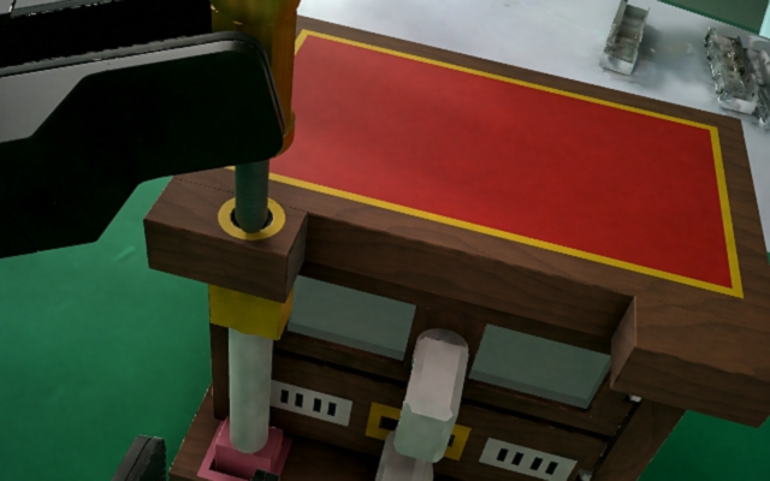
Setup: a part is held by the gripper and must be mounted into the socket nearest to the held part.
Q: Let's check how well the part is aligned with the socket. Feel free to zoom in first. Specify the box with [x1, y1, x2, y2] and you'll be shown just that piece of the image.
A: [180, 140, 330, 290]
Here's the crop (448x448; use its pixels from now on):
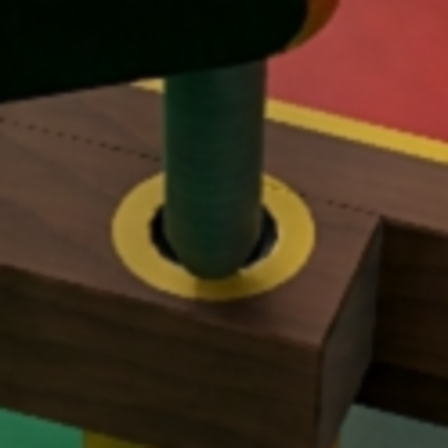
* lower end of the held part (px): (212, 258)
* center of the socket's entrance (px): (214, 230)
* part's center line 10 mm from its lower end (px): (214, 152)
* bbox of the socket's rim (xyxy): [157, 193, 270, 268]
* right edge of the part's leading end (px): (252, 259)
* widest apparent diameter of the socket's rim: 112 px
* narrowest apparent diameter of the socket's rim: 75 px
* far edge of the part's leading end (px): (213, 229)
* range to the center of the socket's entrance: 15.5 cm
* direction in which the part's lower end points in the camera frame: [-0.14, 0.64, 0.76]
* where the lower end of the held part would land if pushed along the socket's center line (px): (212, 269)
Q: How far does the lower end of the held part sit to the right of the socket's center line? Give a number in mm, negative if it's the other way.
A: -0.1
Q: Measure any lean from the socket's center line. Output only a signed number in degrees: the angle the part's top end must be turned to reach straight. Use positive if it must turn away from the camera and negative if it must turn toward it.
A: 5
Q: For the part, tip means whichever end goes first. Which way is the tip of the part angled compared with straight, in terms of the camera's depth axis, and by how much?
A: Away from the camera, 5°
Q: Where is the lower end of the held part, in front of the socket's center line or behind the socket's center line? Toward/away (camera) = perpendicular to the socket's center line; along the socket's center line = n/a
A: in front
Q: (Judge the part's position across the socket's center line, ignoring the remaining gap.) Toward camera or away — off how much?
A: 3.8 mm toward the camera.
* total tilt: 5°
